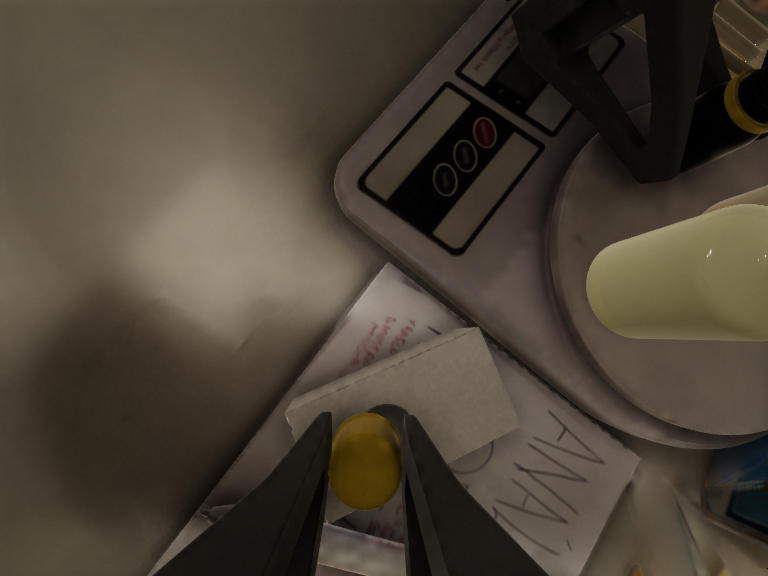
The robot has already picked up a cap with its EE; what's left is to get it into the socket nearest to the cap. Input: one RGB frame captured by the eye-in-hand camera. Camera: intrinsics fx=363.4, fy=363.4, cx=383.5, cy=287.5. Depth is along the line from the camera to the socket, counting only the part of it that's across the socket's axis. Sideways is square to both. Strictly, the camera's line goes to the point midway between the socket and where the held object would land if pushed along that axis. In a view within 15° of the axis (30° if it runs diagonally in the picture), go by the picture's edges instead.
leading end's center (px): (366, 449)
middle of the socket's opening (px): (386, 438)
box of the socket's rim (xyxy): [353, 404, 418, 473]
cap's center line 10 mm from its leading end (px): (366, 460)
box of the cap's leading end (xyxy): [331, 412, 402, 486]
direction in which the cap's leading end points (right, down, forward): [-0.02, 0.12, 0.99]
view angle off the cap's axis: 17°
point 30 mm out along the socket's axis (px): (402, 469)
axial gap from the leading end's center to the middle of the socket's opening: 13.6 mm
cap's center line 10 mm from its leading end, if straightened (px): (370, 459)
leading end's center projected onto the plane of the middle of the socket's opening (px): (363, 437)
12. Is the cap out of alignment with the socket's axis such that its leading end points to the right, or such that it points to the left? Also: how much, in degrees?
right, 6°
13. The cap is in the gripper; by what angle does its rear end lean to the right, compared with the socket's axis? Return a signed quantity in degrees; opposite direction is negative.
-6
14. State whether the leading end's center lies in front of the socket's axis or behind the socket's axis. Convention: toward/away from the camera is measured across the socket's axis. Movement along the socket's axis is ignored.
in front
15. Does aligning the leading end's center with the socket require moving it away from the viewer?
yes
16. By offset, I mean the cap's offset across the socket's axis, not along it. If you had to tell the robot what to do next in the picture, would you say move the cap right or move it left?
I'd say move it right.
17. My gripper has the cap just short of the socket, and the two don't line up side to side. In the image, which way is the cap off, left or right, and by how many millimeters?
Left, 7.2 mm
